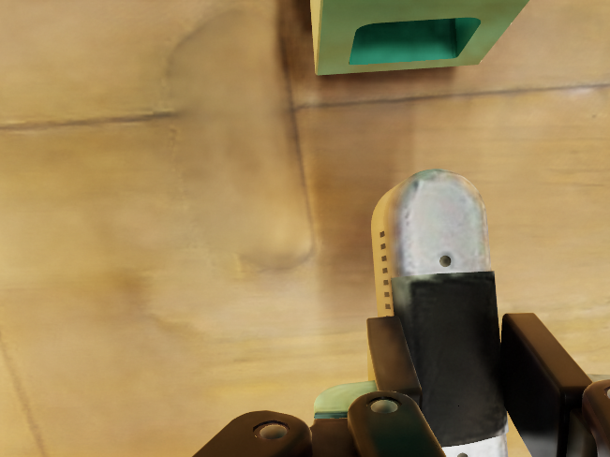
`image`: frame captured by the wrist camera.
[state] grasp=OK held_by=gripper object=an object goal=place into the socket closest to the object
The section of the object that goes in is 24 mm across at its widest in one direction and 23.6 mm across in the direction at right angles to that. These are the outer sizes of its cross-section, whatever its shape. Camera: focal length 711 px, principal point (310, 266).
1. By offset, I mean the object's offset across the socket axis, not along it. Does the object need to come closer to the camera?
Yes.
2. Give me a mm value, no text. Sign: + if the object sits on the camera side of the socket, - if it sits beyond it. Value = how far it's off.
-3
